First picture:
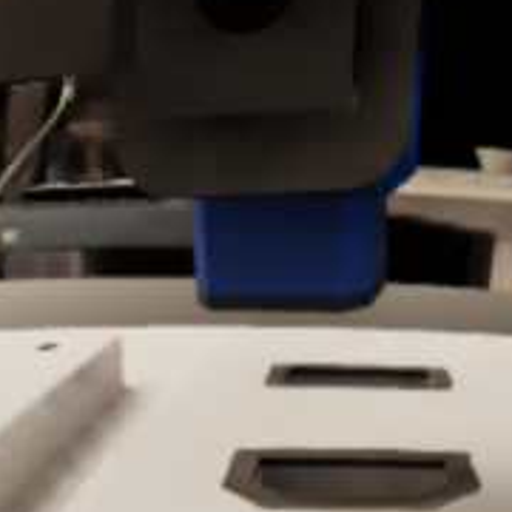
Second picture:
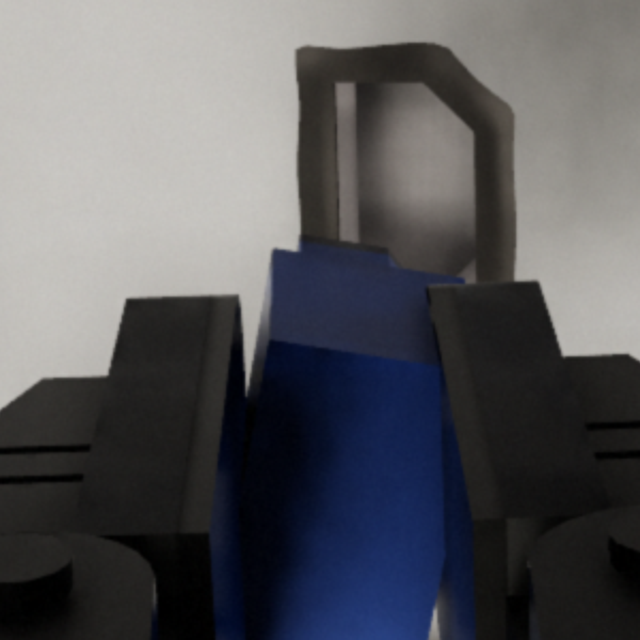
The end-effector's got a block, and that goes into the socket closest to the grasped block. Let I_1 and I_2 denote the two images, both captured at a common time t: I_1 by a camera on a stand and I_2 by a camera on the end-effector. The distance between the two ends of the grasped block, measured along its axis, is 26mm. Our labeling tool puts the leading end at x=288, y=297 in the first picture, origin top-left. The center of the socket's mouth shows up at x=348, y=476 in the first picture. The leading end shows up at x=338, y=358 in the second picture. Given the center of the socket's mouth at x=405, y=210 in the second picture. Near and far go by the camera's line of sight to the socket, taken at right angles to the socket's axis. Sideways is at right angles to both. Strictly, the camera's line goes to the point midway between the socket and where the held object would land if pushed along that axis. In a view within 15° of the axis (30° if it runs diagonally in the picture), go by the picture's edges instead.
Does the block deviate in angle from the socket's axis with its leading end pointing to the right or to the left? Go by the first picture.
Right

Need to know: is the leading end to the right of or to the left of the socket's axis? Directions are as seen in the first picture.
Left

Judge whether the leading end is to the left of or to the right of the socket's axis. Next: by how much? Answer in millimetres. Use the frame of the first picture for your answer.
Left, 6.0 mm

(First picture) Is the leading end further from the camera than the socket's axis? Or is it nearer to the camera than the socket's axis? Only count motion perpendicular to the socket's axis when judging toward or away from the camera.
Further

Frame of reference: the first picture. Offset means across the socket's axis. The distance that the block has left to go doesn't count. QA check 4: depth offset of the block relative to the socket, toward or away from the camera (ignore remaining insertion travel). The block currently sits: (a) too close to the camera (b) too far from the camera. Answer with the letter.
b

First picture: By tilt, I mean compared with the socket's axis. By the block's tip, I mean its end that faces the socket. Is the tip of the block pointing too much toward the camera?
No

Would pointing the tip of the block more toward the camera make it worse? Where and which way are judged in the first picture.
No
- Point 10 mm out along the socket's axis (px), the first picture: x=351, y=369
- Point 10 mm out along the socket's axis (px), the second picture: x=389, y=246
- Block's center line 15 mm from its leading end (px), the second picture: x=341, y=446
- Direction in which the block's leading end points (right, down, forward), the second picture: [0.00, -0.30, 0.95]
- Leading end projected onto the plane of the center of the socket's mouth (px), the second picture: x=367, y=293
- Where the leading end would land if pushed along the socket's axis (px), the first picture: x=285, y=464

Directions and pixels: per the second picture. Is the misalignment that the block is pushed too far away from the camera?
Yes

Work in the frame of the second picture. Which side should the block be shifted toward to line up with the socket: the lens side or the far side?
the lens side
